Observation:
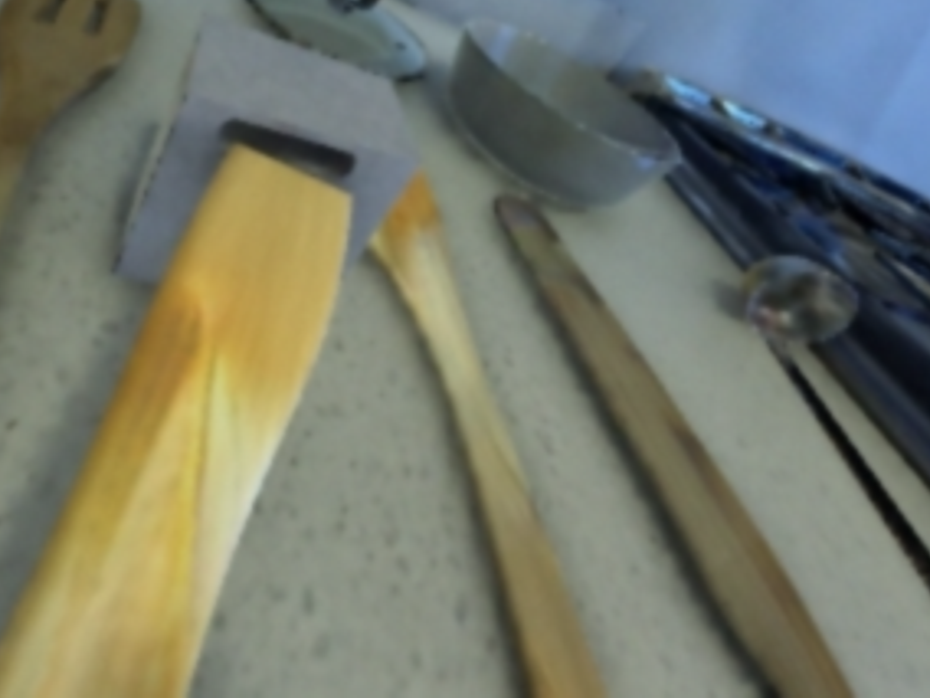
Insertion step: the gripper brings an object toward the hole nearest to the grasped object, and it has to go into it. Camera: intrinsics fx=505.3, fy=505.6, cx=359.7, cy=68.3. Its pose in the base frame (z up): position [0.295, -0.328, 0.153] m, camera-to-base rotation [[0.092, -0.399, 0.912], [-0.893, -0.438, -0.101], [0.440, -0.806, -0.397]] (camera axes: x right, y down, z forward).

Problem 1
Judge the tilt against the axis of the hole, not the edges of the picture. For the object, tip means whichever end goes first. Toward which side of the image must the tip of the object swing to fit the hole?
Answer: Left
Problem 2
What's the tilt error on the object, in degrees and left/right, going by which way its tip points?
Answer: 12° right
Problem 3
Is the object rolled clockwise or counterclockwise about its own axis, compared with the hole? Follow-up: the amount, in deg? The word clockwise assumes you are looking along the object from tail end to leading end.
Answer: Clockwise, 1°
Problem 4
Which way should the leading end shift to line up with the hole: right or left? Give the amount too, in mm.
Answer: Left, 1 mm
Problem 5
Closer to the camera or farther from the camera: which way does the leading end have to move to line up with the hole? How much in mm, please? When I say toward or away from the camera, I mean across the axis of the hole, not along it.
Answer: Closer, 3 mm
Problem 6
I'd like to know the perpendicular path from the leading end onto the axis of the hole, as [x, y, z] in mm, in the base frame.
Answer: [-0.5, 1.8, 2.4]
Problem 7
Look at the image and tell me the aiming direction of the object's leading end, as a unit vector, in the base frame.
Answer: [1.00, 0.04, -0.02]
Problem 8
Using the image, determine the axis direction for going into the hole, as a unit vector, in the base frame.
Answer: [0.96, 0.28, 0.00]
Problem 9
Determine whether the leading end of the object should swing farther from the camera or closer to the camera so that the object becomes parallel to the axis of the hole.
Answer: Closer
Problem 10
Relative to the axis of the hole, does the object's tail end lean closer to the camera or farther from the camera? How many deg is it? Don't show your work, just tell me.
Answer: Closer, 7°
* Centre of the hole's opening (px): (288, 151)
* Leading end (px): (292, 172)
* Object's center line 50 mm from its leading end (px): (248, 324)
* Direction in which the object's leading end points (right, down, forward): [0.05, -0.40, 0.91]
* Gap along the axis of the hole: 6 mm
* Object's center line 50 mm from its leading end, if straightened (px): (303, 342)
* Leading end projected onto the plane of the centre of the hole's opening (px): (291, 158)
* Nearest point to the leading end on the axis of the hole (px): (289, 164)
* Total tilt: 14°
